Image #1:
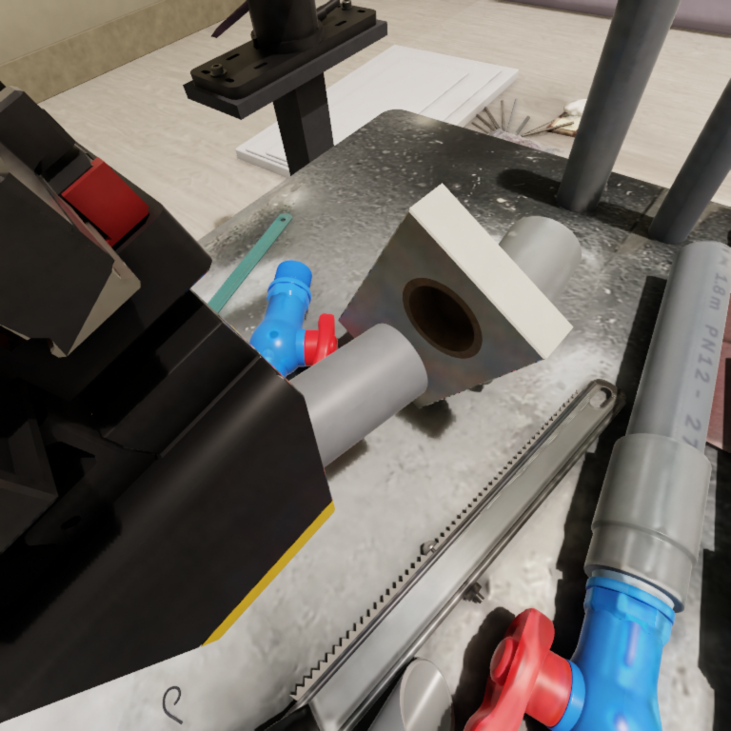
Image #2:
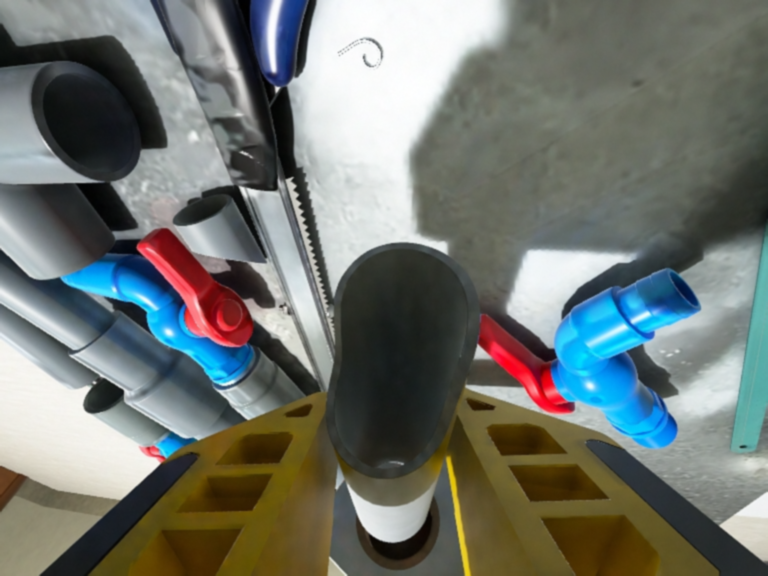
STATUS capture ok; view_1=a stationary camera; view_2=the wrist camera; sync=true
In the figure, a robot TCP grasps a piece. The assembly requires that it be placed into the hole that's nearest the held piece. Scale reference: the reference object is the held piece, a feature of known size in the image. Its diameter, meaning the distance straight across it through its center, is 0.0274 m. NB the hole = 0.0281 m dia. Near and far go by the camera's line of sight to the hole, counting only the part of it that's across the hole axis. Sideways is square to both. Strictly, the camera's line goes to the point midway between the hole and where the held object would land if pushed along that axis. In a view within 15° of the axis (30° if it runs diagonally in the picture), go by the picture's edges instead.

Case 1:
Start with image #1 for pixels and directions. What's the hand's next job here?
Swing the piece's tail end 7.9° down in the image, pivoting on its leading end. Shift the piece 1 mm toward the camera. Then push it straight in.
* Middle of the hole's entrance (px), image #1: (440, 320)
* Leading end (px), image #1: (399, 359)
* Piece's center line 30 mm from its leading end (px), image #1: (326, 409)
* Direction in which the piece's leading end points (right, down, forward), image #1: [0.77, -0.53, 0.35]
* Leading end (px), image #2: (392, 497)
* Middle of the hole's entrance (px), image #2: (397, 517)
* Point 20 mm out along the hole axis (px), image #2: (391, 501)
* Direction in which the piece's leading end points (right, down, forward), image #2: [0.02, 0.69, 0.73]
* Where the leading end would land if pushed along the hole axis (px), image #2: (398, 514)
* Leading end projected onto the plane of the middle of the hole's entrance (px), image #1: (438, 321)

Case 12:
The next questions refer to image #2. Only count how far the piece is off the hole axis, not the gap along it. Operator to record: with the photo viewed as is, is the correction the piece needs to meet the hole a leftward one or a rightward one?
Leftward

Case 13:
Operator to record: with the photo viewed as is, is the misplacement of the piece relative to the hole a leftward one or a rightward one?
Rightward
